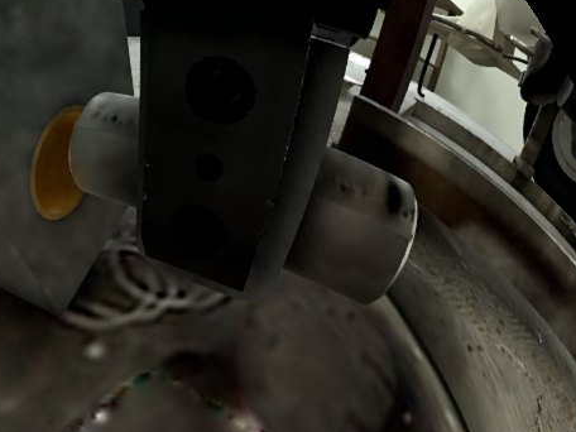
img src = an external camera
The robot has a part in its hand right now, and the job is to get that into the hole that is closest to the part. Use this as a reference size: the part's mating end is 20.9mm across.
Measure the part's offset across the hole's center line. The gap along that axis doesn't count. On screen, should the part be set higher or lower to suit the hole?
lower
